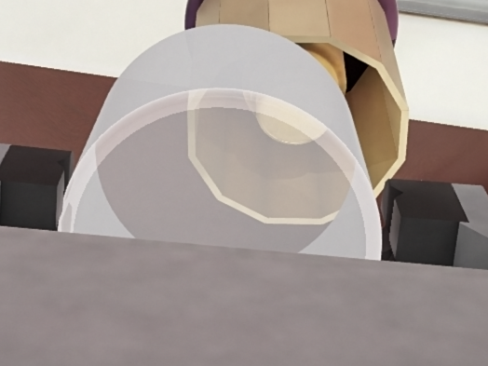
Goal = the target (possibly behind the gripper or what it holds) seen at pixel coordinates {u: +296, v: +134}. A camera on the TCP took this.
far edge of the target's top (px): (296, 227)
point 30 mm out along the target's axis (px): (303, 226)
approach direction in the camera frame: [0.05, -0.44, 0.90]
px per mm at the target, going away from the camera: 4.5
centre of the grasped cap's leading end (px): (225, 151)
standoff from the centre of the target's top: 6.7 mm
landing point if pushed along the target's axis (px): (225, 132)
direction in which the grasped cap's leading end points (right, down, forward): [0.04, -0.21, 0.98]

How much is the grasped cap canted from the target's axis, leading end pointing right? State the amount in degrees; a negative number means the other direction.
-1

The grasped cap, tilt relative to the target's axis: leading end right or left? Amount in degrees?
left, 1 degree

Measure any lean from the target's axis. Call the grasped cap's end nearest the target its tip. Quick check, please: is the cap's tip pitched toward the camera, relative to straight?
No

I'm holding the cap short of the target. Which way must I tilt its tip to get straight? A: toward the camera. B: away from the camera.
A
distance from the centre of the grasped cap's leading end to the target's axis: 13.5 mm
